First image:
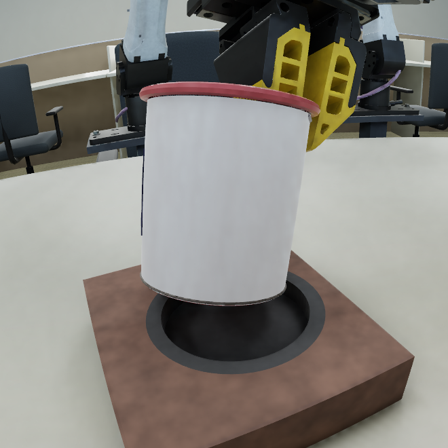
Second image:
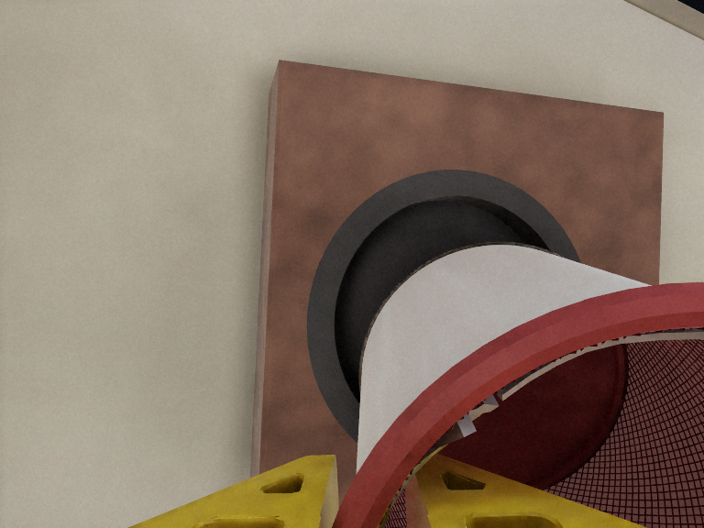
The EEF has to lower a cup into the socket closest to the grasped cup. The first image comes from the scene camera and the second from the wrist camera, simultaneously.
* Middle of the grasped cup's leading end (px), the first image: [213, 280]
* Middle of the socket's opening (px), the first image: [235, 309]
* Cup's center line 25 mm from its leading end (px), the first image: [216, 235]
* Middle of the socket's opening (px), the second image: [458, 322]
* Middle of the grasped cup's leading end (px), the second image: [493, 374]
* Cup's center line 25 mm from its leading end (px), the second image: [516, 408]
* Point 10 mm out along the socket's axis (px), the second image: [472, 325]
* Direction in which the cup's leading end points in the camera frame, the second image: [0.01, -0.16, 0.99]
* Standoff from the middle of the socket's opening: 12 mm
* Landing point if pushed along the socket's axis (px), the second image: [474, 367]
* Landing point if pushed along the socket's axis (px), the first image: [214, 298]
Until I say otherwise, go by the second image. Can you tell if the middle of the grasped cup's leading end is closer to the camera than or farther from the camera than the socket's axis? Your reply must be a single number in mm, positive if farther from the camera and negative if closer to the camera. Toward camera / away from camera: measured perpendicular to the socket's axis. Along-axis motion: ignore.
9
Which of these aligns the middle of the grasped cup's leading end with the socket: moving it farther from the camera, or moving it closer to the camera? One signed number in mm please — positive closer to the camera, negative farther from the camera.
9
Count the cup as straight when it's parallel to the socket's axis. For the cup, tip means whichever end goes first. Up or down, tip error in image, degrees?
Up 13.5°
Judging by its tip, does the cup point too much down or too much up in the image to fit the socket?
up
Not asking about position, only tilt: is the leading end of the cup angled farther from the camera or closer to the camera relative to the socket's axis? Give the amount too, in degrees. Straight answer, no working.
11.2 degrees farther
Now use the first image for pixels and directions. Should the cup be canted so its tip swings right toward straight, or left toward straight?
Right
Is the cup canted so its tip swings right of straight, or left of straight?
Left
